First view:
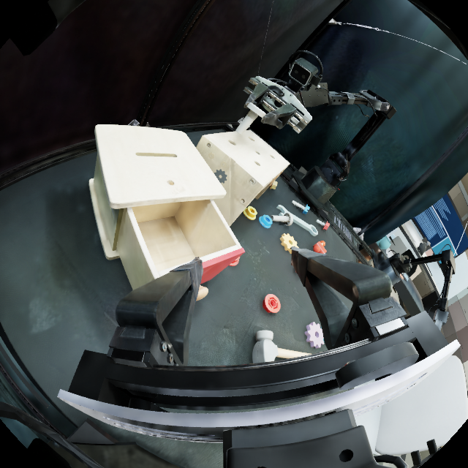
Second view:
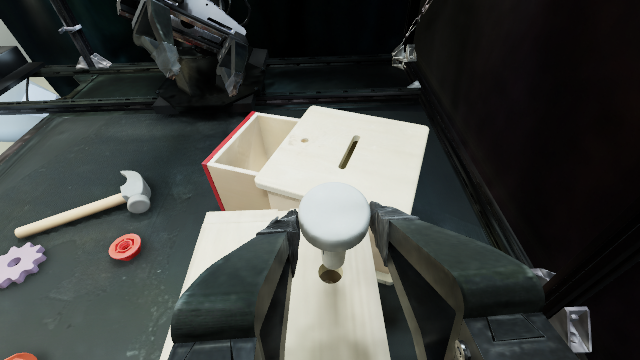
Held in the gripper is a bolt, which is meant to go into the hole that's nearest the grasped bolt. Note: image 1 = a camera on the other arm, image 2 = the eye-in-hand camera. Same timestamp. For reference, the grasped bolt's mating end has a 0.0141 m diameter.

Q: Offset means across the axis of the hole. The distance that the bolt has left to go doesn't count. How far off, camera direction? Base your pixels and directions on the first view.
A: 3 mm too far from the camera.

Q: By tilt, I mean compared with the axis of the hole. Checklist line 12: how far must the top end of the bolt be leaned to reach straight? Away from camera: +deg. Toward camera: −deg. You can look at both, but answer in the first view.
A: -7°

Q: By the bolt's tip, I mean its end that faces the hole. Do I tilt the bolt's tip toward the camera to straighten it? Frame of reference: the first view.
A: No.

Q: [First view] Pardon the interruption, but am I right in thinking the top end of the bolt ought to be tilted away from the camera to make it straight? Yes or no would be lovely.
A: No

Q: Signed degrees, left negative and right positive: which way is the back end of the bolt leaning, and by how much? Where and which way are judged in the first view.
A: +3°

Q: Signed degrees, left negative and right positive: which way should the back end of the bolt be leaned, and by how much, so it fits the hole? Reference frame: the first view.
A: -3°

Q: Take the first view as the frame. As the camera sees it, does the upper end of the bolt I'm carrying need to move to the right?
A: No
